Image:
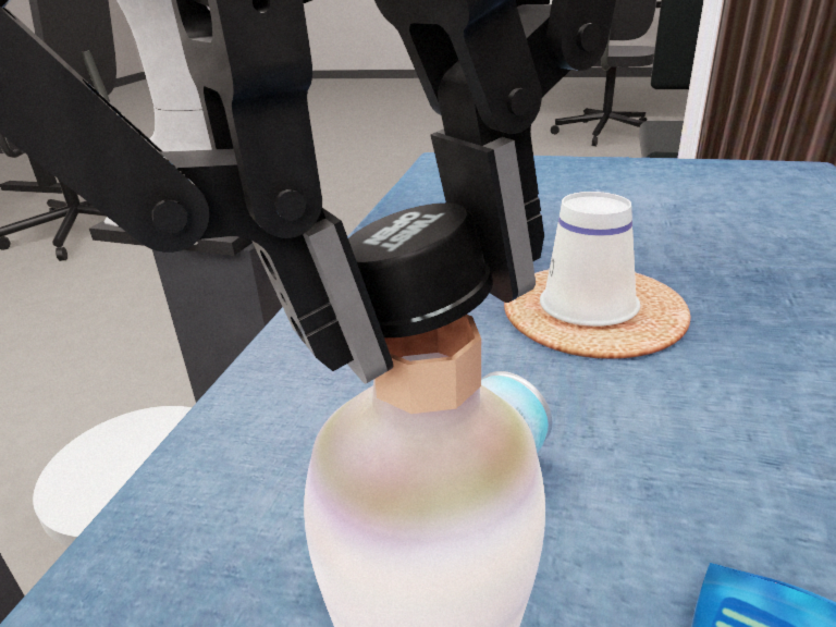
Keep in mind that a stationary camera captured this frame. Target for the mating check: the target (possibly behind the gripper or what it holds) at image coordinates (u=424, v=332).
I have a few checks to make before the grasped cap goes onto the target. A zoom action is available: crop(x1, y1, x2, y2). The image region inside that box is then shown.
crop(310, 200, 540, 430)
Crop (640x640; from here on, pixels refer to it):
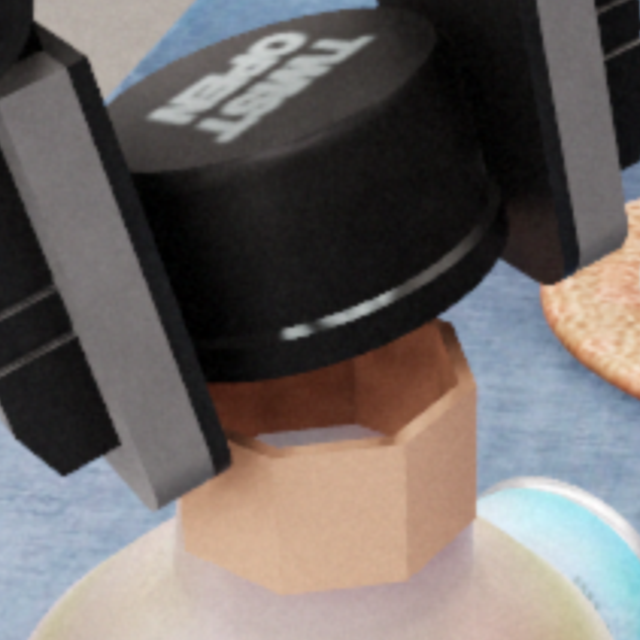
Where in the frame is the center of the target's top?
(318, 368)
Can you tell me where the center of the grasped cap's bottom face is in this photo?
(315, 273)
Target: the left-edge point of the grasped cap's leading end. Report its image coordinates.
(128, 327)
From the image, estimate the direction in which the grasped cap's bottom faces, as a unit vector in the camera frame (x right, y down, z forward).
[0.30, 0.85, 0.44]
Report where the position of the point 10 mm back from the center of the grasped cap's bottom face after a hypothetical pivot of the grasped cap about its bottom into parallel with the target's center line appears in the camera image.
(310, 162)
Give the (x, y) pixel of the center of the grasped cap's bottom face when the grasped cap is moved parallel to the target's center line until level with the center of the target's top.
(320, 368)
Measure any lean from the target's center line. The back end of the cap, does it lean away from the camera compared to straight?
Yes
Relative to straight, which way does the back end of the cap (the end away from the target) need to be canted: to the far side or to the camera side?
Camera side
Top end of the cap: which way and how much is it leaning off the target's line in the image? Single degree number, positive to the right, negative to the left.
-15°
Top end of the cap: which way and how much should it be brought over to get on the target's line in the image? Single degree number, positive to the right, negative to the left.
15°
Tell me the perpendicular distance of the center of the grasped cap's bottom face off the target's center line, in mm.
0.2
